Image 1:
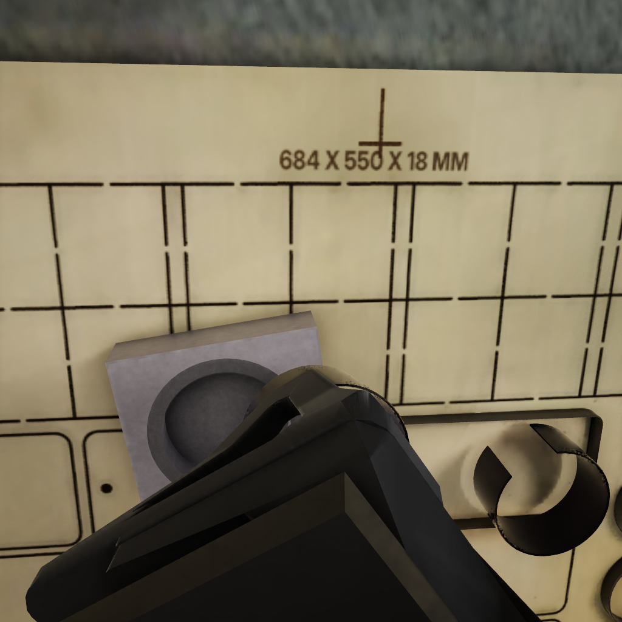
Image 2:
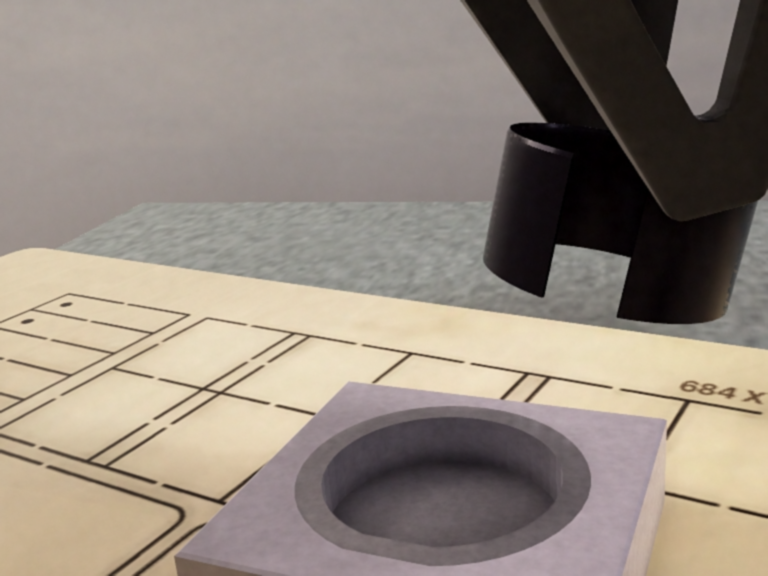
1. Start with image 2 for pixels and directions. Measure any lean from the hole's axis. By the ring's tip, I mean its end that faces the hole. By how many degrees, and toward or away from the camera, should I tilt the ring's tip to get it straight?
3 degrees, away from the camera.

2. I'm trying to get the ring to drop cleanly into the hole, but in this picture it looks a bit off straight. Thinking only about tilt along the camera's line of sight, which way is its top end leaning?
Away from the camera

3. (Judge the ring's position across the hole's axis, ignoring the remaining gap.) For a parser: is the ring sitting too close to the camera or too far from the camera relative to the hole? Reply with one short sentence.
It is too far from the camera.

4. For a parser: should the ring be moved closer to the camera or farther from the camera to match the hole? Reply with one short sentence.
It should be moved closer to the camera.

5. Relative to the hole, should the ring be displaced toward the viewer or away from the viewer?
Toward the viewer

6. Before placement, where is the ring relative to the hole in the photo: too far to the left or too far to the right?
It's too far to the right.

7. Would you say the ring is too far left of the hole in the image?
No

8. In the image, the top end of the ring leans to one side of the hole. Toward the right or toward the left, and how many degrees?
Toward the right, 13°

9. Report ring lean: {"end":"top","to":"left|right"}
{"end":"top","to":"right"}

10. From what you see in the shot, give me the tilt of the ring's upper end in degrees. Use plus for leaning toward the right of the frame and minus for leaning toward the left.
13°
